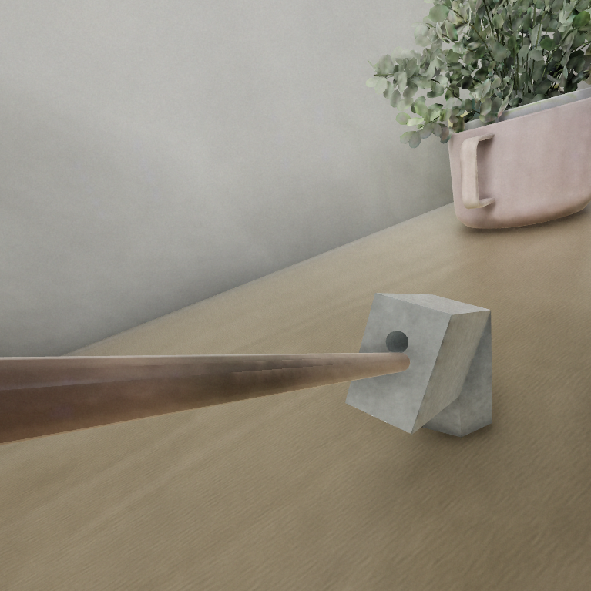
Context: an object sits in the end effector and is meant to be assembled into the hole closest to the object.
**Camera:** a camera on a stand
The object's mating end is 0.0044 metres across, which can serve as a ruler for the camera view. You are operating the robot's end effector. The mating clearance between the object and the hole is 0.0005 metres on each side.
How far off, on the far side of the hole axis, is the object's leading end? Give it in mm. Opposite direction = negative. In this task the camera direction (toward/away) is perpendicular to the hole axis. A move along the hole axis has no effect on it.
-3.2
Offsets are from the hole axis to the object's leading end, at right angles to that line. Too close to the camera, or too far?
Too close.
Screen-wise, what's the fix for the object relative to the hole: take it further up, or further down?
Take it further up on the screen.
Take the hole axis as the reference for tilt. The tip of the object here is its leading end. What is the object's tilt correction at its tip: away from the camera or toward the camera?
The tip needs 4° toward the camera.
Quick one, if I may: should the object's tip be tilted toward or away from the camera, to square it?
Toward
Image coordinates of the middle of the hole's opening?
[396, 342]
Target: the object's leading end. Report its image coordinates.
[401, 362]
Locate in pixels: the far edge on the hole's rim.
[386, 345]
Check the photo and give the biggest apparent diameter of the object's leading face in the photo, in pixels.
19 px
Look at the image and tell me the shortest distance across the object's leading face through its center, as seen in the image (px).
18 px
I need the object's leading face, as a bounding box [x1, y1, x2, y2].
[392, 352, 411, 371]
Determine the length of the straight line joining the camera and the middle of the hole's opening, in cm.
9.3 cm
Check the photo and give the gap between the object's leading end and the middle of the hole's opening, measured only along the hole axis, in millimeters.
8.4 mm
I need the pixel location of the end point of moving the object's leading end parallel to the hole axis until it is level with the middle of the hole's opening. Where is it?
[415, 357]
